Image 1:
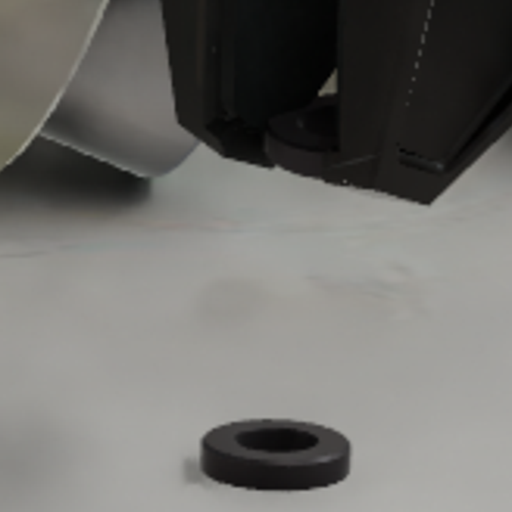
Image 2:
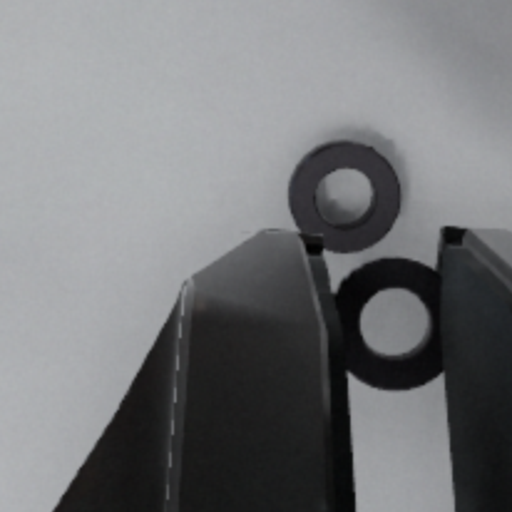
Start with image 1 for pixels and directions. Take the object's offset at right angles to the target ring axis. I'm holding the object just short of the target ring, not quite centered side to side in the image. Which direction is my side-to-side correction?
Leftward.
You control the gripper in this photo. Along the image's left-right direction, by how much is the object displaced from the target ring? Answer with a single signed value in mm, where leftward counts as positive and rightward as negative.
-3 mm
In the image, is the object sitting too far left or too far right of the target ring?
Right
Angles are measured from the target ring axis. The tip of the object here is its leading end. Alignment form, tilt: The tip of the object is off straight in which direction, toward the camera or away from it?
The tip is off straight by 8.4° away from the camera.
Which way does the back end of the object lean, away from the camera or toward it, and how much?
Toward the camera, 8.4 degrees.
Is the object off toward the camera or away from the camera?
away from the camera
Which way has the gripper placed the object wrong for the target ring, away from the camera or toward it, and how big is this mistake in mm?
Away from the camera, 5 mm.
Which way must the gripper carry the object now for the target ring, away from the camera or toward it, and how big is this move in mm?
Toward the camera, 5 mm.
